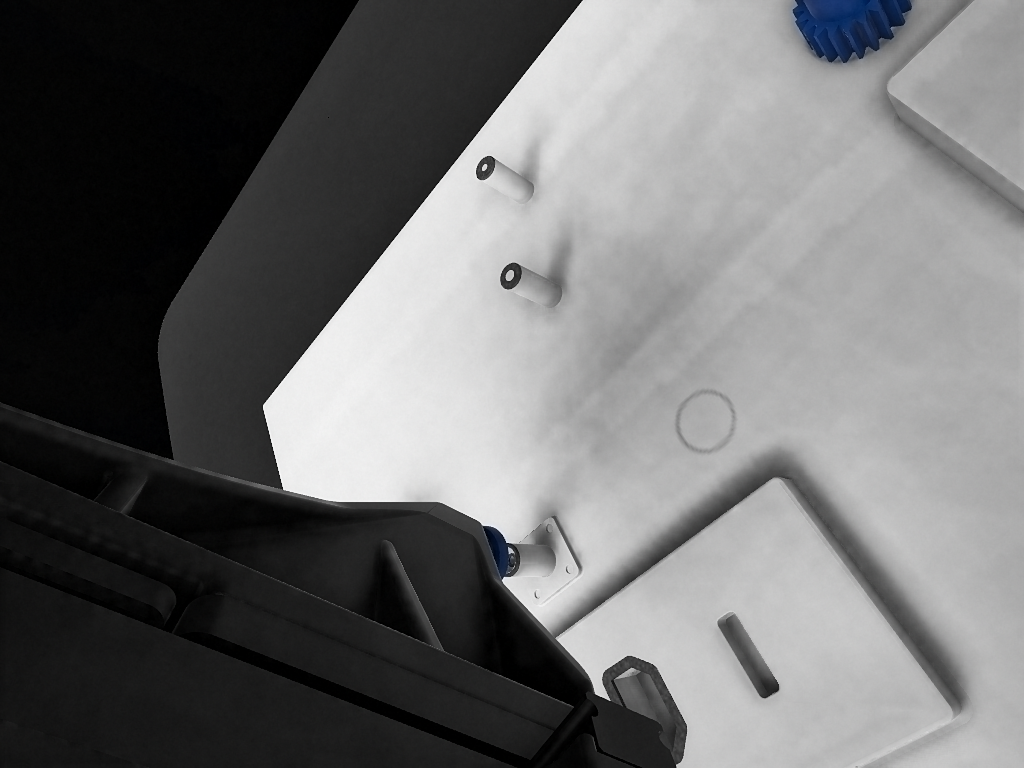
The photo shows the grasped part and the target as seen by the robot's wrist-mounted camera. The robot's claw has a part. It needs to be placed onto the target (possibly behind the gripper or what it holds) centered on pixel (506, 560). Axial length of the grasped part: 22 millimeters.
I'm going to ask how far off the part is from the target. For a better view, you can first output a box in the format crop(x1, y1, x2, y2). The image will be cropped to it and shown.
crop(460, 500, 580, 620)
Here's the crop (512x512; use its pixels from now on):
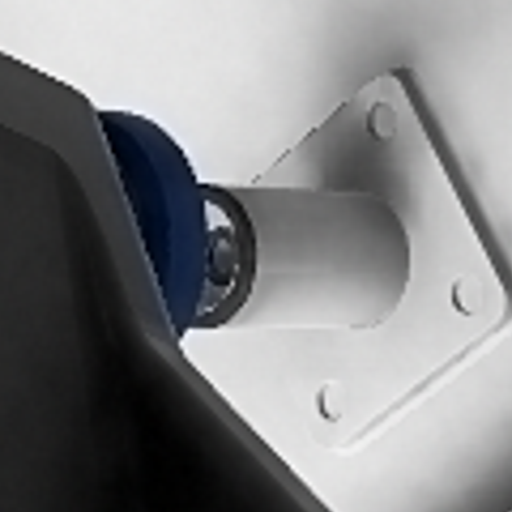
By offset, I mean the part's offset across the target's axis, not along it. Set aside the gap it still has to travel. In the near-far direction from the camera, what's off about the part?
It's too near the camera.
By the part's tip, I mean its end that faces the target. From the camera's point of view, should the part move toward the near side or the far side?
Toward the far side.
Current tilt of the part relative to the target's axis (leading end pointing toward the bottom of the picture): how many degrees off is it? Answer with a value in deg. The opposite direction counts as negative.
1
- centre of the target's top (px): (196, 256)
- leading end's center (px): (115, 246)
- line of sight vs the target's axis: 41 deg
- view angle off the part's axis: 43 deg
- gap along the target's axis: 1.2 cm
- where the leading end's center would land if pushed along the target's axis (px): (255, 249)
